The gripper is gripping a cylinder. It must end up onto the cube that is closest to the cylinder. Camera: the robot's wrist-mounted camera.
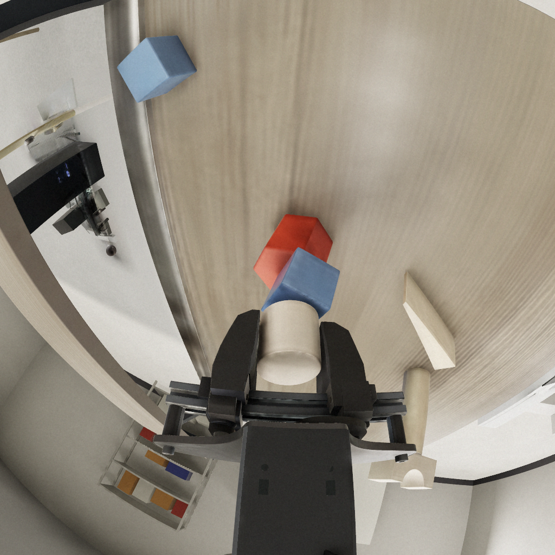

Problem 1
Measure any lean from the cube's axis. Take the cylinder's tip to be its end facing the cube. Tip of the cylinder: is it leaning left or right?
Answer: Left.
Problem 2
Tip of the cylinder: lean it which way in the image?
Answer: Right
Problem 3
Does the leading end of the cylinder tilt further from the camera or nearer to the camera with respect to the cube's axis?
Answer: Further
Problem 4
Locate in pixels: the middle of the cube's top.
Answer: (293, 310)
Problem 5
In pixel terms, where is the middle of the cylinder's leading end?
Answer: (289, 320)
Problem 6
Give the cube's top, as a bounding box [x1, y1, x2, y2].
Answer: [259, 281, 330, 334]
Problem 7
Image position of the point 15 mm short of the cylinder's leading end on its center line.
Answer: (289, 344)
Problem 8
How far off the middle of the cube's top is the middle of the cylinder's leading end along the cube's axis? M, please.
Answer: 0.0066 m
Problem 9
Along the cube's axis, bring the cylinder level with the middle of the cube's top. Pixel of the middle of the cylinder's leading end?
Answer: (293, 310)
